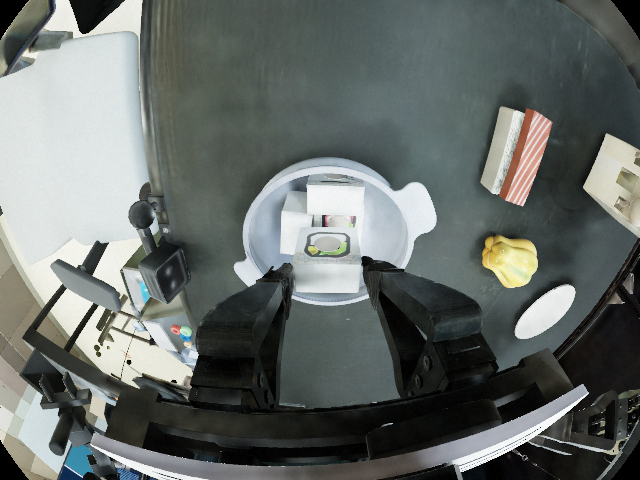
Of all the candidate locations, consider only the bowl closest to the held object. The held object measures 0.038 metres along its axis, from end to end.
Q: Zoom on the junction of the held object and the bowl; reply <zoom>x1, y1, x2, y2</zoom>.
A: <zoom>180, 110, 490, 420</zoom>
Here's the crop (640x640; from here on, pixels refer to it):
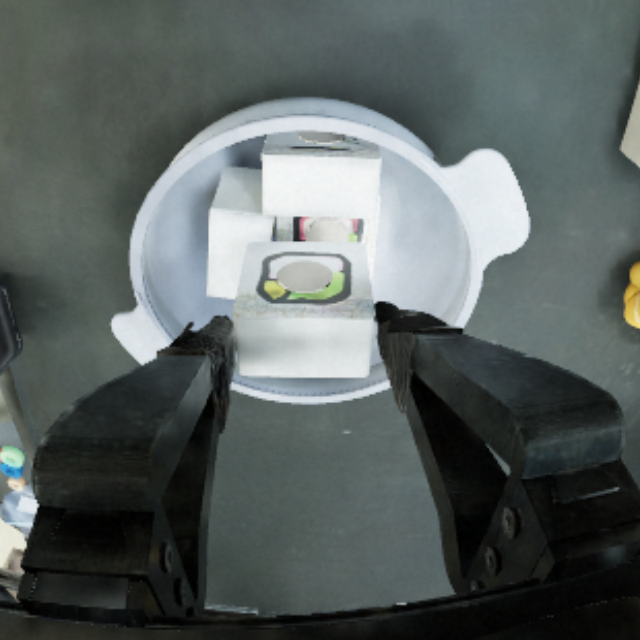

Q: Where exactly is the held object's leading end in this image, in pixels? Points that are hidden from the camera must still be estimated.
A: [306, 270]

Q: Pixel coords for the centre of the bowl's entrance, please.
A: [306, 287]

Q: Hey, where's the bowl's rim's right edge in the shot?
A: [469, 289]

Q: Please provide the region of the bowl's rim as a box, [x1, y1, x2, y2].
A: [142, 130, 470, 397]

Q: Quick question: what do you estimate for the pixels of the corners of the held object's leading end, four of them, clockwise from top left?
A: [247, 241], [365, 242], [361, 297], [251, 296]

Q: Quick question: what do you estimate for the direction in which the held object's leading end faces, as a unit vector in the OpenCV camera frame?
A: [0.04, -0.56, 0.83]

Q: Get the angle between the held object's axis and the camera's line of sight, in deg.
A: 34

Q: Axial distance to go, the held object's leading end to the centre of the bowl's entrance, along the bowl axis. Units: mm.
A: 2 mm

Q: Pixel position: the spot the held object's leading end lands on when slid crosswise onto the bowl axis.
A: [306, 290]

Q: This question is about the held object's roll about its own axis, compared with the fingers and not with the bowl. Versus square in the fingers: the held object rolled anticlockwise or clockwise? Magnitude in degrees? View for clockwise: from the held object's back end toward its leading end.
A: 0 degrees

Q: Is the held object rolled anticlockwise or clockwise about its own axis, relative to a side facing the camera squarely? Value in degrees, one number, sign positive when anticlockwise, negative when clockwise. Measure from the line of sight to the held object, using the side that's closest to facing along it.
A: 2

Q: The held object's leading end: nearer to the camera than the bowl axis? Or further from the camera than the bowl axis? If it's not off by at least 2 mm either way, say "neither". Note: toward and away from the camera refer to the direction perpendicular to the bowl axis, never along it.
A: Nearer

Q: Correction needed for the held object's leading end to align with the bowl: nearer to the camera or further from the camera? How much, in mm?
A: 8 mm further

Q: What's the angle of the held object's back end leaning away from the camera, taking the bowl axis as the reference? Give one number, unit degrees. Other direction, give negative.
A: -1
